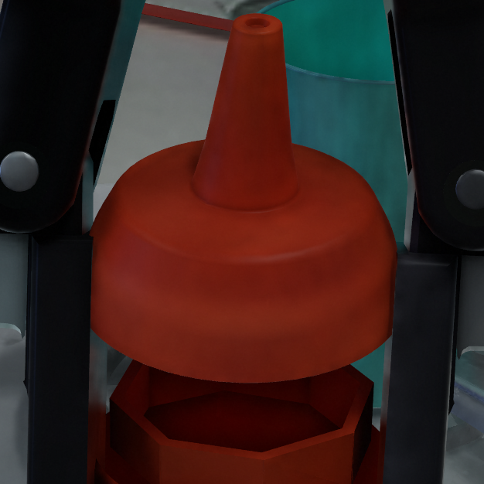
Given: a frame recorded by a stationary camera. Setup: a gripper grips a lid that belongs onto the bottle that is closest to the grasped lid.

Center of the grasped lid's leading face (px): (240, 297)
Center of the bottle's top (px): (243, 390)
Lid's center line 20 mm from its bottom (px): (243, 133)
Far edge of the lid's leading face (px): (242, 217)
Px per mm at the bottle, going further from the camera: 4.5
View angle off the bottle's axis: 60 deg
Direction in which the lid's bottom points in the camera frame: [-0.01, 0.85, 0.52]

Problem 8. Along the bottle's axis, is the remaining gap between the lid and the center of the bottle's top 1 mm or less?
No
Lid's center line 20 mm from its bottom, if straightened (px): (243, 128)
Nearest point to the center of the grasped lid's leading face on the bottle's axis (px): (245, 297)

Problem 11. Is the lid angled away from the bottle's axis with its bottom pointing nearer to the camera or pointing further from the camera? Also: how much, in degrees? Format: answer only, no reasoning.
Further, 4 deg

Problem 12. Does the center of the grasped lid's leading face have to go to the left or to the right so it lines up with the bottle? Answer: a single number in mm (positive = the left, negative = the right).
-1
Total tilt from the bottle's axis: 4 deg
